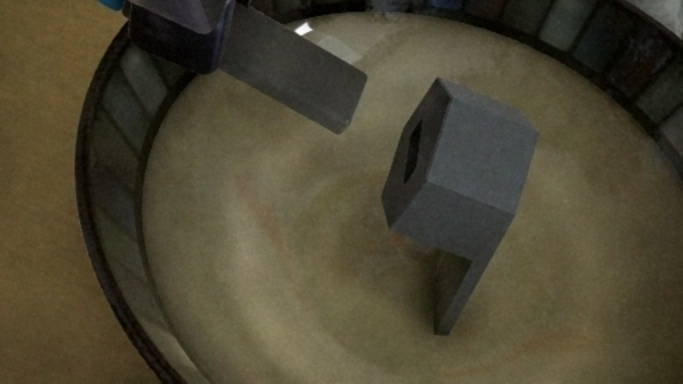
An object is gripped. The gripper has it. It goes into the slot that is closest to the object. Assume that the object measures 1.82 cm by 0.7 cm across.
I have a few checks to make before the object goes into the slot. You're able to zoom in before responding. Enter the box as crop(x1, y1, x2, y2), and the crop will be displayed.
crop(140, 0, 520, 380)
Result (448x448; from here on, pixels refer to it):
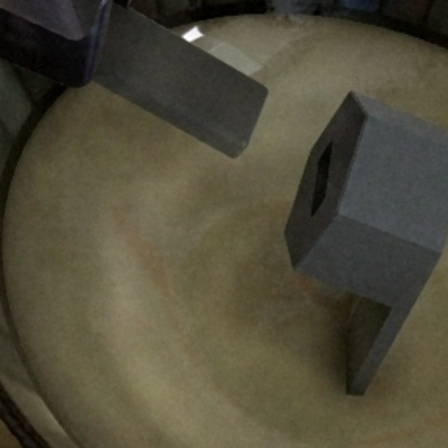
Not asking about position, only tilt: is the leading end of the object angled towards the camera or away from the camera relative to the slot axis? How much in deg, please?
away, 1°
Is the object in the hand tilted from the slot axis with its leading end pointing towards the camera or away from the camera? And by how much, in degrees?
away, 1°
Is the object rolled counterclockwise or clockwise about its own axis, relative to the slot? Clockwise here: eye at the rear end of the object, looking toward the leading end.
clockwise
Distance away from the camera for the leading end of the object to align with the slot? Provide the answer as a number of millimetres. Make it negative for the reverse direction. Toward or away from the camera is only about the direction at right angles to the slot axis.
5
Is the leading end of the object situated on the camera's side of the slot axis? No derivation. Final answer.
yes
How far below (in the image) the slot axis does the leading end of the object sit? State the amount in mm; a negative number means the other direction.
-5
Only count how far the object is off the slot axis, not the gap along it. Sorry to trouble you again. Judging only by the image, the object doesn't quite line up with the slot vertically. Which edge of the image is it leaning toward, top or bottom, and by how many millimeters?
Top, 5 mm
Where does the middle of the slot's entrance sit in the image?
(321, 178)
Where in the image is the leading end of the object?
(254, 124)
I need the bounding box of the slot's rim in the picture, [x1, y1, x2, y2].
[310, 137, 333, 219]
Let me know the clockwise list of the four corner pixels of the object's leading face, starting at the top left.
(272, 86), (249, 147), (235, 163), (258, 103)
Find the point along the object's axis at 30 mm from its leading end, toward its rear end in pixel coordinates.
(130, 54)
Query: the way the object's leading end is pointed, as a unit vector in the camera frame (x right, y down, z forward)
[0.86, 0.47, 0.20]
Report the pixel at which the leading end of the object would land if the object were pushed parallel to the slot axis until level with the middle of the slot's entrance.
(336, 157)
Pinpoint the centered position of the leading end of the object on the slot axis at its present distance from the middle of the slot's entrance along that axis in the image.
(241, 146)
